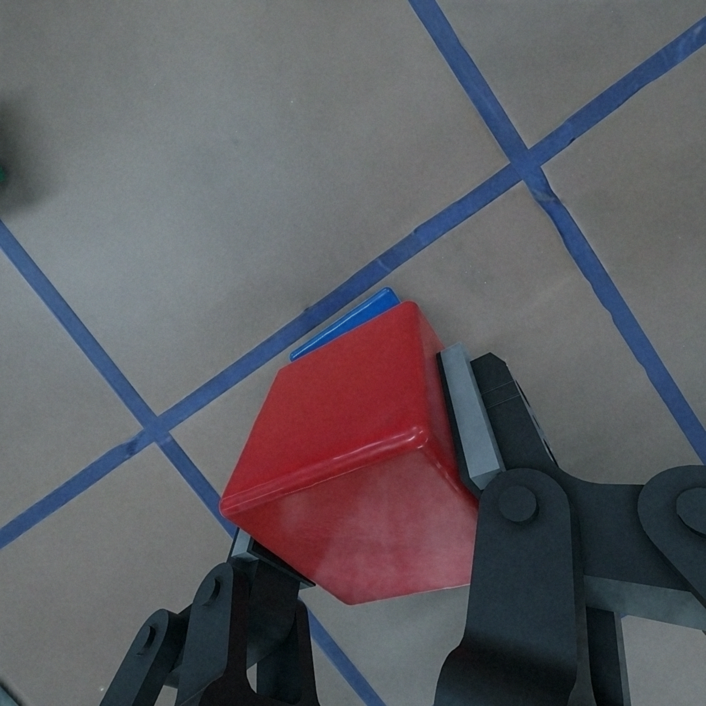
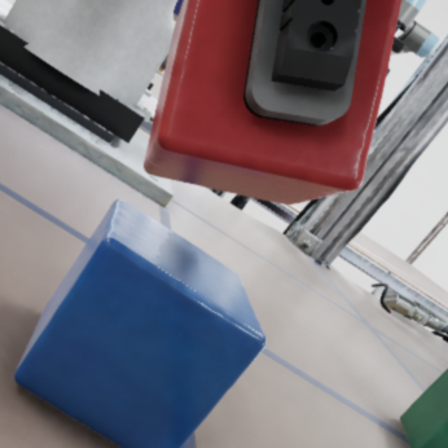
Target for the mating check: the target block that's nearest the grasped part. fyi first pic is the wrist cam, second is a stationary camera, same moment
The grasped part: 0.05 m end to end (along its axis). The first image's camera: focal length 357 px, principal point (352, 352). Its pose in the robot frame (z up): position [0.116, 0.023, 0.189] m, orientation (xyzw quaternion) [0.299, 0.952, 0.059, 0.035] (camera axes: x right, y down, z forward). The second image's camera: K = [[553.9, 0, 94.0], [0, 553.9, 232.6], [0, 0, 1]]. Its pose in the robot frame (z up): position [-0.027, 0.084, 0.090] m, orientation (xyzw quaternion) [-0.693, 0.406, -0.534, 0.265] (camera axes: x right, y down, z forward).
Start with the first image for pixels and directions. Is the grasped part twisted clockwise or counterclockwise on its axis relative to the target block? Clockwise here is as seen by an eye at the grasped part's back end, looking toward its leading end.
Clockwise
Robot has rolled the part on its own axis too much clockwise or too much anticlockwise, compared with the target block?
clockwise
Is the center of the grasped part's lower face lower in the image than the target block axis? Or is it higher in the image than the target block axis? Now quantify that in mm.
0.1 mm lower
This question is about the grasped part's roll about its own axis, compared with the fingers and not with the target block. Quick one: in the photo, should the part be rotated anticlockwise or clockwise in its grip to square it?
It should be rotated anticlockwise in its grip.
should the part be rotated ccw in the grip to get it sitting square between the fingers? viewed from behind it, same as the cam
yes
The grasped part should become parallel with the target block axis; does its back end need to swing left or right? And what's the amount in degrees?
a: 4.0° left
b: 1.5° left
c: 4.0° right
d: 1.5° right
c
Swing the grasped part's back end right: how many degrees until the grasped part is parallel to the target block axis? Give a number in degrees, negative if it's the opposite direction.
4.0
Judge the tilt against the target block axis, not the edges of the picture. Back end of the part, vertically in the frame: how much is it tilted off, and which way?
26.8°, down
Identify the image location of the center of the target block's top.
(372, 373)
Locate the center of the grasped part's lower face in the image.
(382, 389)
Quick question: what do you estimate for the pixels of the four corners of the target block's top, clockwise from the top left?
(286, 358), (389, 285), (459, 389), (357, 456)
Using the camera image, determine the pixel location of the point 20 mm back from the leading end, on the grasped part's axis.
(379, 436)
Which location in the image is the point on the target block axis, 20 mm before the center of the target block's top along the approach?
(374, 385)
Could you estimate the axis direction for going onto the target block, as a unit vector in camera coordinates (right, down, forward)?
[0.03, -0.13, 0.99]
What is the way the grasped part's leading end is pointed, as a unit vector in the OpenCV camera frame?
[0.10, -0.56, 0.82]
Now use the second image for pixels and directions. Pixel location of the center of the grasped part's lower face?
(234, 182)
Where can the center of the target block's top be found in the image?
(184, 257)
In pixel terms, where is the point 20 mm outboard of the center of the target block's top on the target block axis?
(225, 201)
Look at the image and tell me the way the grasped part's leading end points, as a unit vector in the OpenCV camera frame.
[-0.22, 0.98, -0.02]
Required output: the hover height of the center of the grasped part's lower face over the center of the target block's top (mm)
26.0
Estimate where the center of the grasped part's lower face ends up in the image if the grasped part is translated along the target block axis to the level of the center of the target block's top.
(180, 256)
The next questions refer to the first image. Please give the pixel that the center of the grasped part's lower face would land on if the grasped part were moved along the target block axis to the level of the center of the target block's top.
(378, 374)
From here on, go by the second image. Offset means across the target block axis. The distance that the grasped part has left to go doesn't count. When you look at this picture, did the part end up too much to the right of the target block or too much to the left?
left
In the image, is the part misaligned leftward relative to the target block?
Yes
